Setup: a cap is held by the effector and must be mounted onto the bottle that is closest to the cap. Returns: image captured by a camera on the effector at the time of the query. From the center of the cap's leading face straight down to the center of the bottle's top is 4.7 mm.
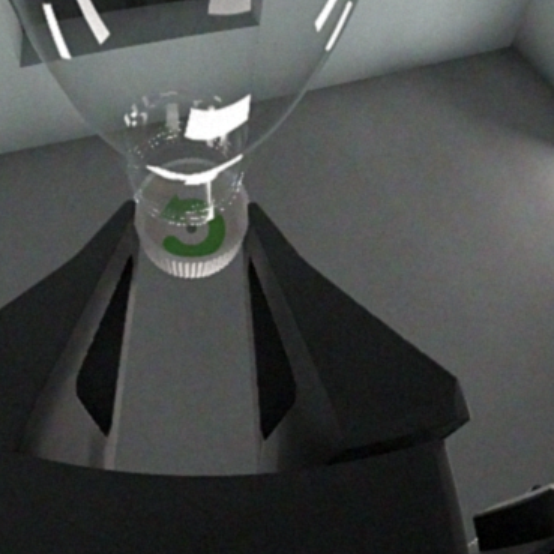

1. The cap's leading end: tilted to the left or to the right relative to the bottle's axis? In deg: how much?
1° left
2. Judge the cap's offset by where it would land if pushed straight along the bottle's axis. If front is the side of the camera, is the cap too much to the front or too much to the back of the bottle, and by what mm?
Too much to the front, 5.4 mm.
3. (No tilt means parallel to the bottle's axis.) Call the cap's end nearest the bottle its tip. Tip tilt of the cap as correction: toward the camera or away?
As correction, the tip should be tilted 7° away from the camera.
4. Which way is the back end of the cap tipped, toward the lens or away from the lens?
Away from the lens
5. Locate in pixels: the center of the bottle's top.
(184, 180)
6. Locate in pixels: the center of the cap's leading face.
(191, 207)
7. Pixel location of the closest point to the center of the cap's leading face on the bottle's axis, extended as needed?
(184, 190)
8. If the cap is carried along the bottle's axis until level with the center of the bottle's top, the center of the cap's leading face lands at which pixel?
(191, 198)
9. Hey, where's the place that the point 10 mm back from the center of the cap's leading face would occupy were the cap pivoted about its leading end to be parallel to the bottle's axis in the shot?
(191, 225)
